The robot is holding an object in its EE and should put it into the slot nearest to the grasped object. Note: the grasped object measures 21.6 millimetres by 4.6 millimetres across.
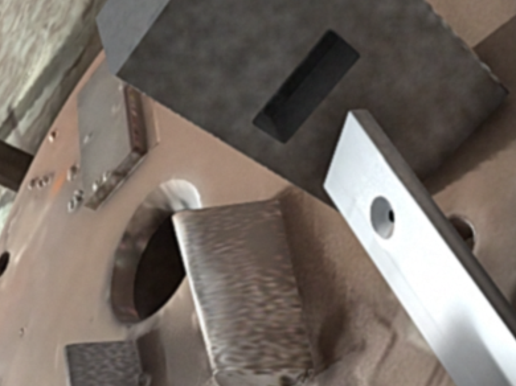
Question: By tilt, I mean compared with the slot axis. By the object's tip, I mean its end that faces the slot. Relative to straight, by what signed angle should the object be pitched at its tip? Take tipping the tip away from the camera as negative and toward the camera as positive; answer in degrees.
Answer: -14°
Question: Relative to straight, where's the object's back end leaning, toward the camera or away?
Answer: It's leaning away from the camera.
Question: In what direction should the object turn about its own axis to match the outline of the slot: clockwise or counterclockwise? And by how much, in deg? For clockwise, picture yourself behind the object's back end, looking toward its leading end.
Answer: Clockwise, 30°
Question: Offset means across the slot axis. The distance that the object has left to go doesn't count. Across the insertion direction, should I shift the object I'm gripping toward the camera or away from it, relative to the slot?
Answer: I should shift it toward the camera.
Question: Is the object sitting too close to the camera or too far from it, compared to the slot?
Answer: Too far
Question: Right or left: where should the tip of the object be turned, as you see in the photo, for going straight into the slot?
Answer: right
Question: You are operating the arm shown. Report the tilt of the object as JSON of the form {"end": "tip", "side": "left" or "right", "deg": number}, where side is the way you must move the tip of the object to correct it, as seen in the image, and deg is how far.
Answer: {"end": "tip", "side": "right", "deg": 4}
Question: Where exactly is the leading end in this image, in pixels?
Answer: x=343, y=148
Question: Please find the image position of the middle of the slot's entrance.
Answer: x=305, y=89
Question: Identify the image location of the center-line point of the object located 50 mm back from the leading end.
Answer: x=464, y=321
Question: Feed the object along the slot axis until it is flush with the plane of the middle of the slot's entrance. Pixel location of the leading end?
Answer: x=326, y=118
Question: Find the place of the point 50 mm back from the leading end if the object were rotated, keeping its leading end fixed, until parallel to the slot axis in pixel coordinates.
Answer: x=431, y=302
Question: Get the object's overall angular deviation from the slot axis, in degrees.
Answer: 15°
